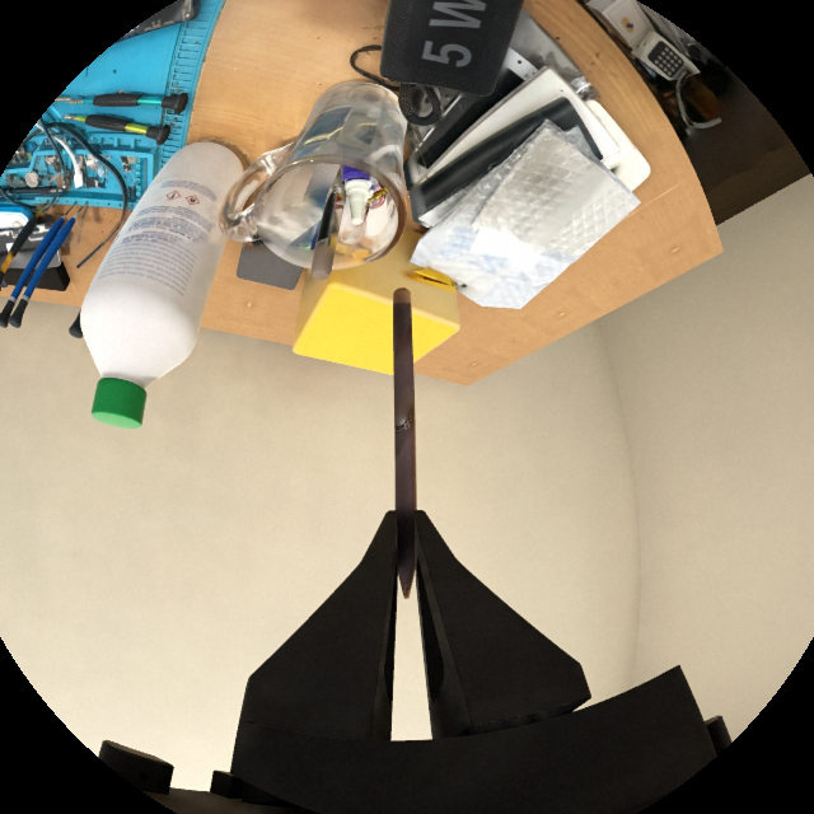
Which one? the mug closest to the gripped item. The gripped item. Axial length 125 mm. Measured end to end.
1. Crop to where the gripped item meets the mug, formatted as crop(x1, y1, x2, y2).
crop(200, 0, 630, 430)
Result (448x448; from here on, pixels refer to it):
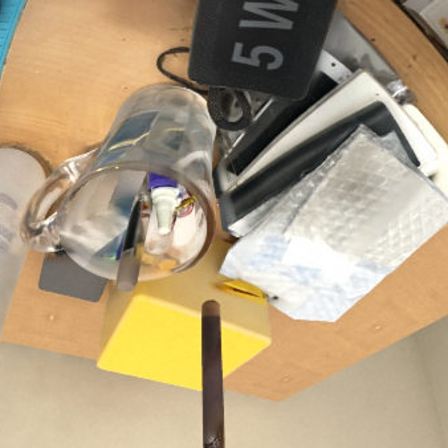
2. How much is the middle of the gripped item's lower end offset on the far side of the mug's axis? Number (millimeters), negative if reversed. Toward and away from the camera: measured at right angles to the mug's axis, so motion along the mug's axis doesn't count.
14.0
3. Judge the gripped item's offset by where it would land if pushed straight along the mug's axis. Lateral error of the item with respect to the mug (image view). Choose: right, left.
Right
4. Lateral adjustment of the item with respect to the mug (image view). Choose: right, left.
Left
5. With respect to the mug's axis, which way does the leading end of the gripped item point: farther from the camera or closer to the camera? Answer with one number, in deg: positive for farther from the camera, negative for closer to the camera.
-0.9
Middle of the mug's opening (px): (133, 231)
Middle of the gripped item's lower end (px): (210, 303)
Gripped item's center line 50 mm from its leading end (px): (212, 412)
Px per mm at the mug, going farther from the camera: 1.7
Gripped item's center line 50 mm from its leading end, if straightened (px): (213, 412)
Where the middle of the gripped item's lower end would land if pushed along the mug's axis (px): (209, 257)
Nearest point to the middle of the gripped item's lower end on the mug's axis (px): (124, 277)
